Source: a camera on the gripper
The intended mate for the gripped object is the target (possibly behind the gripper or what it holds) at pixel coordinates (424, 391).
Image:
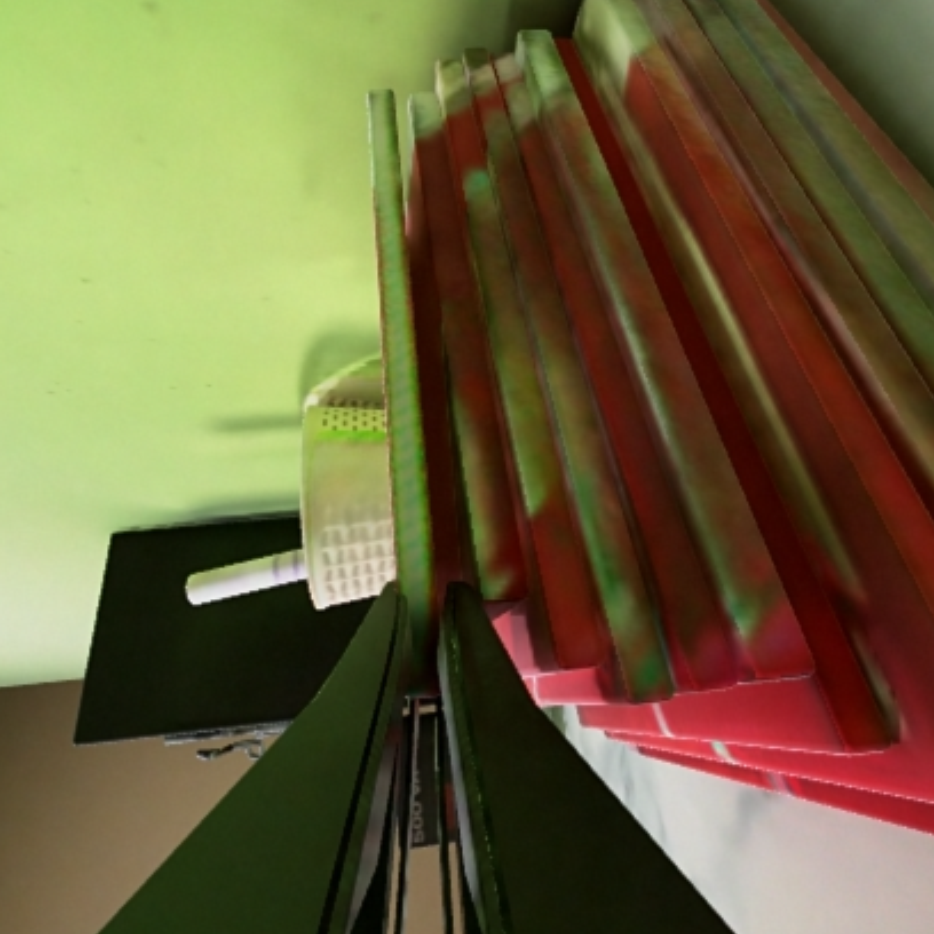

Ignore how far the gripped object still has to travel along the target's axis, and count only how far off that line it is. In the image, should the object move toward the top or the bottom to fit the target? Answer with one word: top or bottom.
top

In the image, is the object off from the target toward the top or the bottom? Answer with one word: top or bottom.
bottom
